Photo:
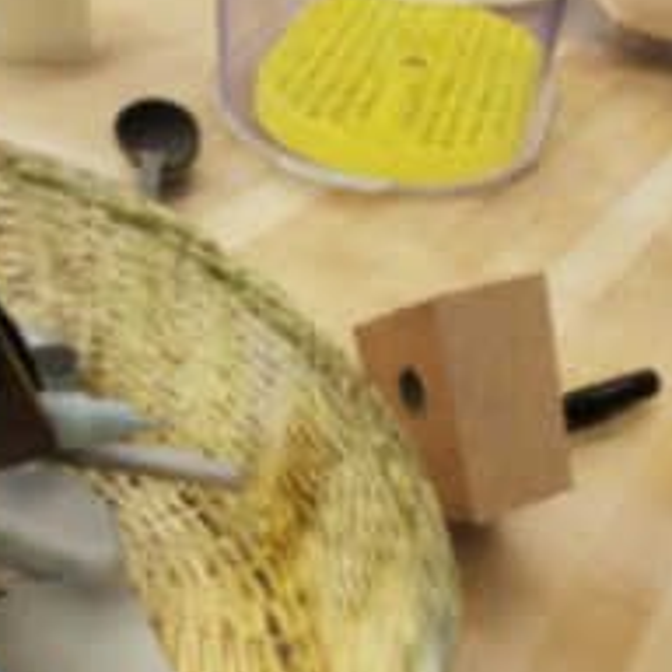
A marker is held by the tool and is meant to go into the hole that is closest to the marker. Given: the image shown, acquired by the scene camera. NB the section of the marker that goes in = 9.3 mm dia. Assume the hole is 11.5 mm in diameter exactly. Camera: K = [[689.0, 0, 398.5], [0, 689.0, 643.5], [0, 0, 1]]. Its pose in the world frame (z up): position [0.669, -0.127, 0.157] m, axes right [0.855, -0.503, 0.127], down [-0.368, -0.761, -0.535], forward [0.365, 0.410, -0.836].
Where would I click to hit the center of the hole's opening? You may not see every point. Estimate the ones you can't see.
(411, 393)
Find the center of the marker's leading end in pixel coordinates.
(166, 424)
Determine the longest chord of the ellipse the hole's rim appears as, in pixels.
47
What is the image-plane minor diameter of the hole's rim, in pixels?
22
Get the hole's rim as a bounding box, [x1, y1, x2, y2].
[400, 369, 423, 415]
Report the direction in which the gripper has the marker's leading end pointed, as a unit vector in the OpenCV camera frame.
[0.87, -0.12, 0.48]
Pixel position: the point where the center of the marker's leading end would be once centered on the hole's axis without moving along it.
(183, 456)
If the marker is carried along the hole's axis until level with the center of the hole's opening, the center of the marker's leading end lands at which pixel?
(393, 365)
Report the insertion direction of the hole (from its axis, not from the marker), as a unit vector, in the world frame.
[1.00, 0.00, 0.00]
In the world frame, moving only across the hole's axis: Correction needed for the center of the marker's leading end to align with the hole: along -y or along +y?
-y
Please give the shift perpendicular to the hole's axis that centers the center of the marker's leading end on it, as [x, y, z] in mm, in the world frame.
[0.0, -9.7, -1.5]
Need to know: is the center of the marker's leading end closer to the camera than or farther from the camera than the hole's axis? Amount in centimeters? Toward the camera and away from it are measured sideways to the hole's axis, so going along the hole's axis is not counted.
0.6 cm farther
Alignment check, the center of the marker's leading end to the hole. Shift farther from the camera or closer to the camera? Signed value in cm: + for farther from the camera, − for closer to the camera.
-0.6
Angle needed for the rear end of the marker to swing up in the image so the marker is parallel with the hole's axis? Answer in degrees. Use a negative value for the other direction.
-15.6
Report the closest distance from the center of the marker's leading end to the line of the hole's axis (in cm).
1.0
